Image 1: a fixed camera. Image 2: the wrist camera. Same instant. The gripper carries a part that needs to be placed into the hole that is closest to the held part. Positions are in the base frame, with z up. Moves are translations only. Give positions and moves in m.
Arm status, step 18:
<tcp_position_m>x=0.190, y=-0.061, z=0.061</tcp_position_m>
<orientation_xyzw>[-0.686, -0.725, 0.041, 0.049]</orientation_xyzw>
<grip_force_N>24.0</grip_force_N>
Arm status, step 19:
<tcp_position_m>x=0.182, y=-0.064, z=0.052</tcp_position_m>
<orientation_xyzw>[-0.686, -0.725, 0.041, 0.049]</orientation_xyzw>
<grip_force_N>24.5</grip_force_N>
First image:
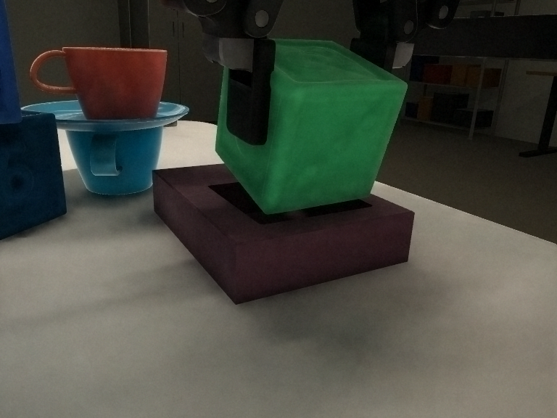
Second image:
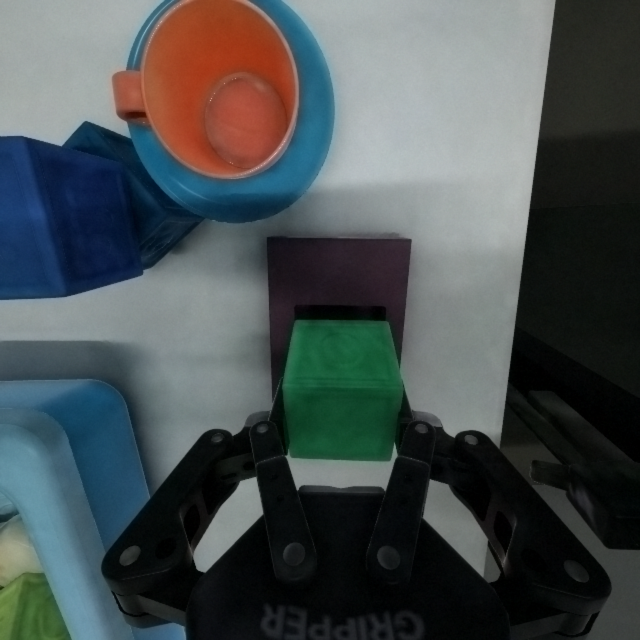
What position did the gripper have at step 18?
x=0.190, y=-0.061, z=0.061

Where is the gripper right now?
x=0.182, y=-0.064, z=0.052
